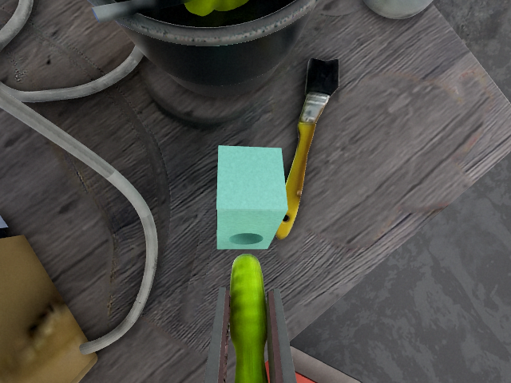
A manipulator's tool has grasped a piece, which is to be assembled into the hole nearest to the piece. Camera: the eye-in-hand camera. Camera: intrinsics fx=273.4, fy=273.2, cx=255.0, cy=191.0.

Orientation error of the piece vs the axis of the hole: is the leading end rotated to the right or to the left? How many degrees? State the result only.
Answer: left, 1.0 degrees

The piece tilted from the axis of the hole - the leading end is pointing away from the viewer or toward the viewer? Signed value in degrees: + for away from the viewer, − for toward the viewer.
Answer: 14.8

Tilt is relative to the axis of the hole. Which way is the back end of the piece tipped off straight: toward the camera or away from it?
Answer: The back end is tipped toward the camera.

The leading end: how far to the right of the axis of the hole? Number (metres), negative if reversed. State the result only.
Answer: -0.0004

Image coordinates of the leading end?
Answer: (245, 257)

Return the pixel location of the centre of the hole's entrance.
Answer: (246, 239)

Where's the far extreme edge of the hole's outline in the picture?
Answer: (246, 244)

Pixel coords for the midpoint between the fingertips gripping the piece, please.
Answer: (248, 301)

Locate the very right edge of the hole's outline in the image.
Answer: (263, 238)

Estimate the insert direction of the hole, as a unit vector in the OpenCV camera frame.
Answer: [-0.04, -0.88, 0.48]

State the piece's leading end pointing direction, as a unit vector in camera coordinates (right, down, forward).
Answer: [-0.06, -0.72, 0.69]

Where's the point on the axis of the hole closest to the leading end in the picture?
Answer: (246, 255)

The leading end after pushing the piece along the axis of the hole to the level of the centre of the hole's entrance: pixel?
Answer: (245, 240)

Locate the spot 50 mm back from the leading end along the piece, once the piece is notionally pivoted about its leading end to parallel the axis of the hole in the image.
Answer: (248, 344)

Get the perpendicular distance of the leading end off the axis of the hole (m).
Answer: 0.0031 m
